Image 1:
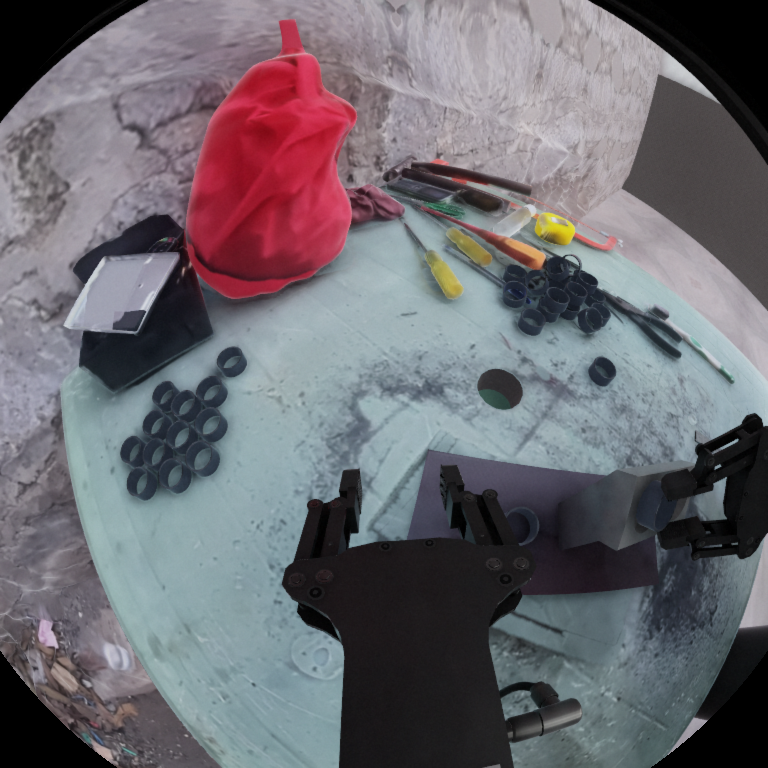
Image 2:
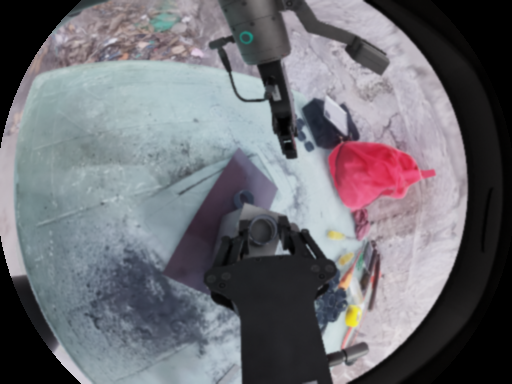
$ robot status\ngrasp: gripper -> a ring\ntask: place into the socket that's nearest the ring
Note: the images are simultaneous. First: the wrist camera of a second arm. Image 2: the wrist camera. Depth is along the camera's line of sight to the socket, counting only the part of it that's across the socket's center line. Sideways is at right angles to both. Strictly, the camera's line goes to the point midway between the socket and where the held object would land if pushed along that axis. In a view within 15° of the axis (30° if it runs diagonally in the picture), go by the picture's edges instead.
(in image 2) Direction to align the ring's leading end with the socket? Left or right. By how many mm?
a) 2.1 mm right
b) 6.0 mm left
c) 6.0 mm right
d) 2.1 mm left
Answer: b
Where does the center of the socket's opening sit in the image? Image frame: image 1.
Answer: [649, 509]
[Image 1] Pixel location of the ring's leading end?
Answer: [649, 502]
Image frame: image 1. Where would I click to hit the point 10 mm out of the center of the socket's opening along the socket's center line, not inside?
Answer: [660, 514]
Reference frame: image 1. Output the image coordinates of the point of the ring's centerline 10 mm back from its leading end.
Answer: [661, 507]
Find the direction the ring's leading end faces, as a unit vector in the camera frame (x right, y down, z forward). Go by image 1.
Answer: [-0.19, -0.05, 0.98]
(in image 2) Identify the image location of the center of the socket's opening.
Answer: [257, 231]
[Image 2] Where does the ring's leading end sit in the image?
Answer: [263, 230]
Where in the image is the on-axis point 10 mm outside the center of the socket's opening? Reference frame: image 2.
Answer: [257, 230]
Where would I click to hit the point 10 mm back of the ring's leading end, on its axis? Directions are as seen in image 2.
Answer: [263, 229]
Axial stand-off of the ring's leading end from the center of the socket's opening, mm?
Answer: 0.3 mm
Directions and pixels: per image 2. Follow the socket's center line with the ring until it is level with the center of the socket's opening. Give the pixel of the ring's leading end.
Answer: [263, 230]
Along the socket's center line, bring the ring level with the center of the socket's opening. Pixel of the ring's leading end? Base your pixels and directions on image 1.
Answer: [649, 502]
